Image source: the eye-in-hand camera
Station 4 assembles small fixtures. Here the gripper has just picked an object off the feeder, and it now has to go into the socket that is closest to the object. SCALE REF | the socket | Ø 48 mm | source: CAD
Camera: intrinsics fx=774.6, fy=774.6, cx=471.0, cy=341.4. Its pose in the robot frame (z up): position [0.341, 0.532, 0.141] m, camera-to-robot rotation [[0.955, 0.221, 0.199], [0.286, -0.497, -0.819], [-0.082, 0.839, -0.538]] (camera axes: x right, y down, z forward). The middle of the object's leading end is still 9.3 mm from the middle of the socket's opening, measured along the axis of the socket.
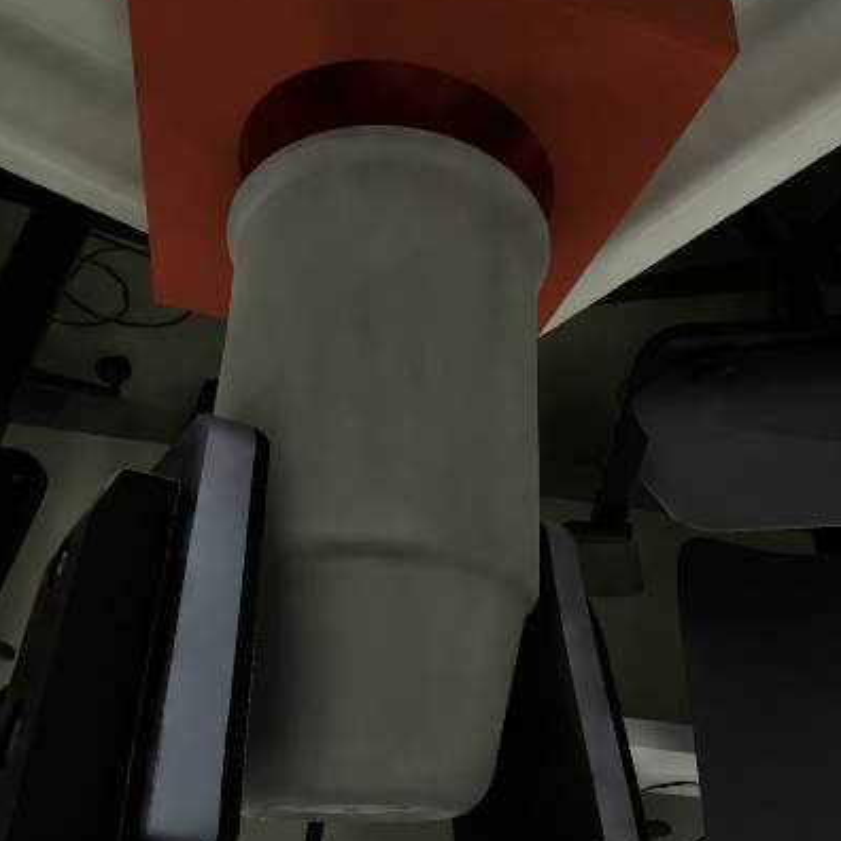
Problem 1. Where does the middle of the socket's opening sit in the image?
(397, 192)
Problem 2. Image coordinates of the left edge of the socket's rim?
(237, 160)
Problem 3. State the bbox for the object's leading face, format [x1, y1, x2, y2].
[229, 121, 548, 340]
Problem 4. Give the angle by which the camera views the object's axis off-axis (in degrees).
48°
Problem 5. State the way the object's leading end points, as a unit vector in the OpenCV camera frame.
[-0.01, -0.82, 0.58]
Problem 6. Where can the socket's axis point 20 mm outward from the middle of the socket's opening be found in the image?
(377, 298)
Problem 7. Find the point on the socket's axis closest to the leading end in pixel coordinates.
(388, 238)
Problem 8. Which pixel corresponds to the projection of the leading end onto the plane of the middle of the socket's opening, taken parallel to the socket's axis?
(400, 202)
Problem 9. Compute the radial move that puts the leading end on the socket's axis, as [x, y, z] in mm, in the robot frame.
[-0.9, 2.0, 0.0]
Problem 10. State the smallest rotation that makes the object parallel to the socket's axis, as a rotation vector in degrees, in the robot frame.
[4, -4, 0]
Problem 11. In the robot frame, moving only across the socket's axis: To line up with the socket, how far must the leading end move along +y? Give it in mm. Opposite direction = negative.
2.0
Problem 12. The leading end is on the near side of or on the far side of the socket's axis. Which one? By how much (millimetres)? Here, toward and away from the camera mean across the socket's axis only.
Far side, 2.1 mm
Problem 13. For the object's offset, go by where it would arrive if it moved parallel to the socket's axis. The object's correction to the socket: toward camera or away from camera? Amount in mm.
Toward camera, 2.1 mm.
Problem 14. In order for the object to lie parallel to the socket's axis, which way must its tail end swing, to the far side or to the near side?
Far side
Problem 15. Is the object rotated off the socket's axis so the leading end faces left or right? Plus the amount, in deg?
Left, 4°
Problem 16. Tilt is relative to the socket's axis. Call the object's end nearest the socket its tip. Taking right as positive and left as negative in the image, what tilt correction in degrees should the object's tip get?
4°
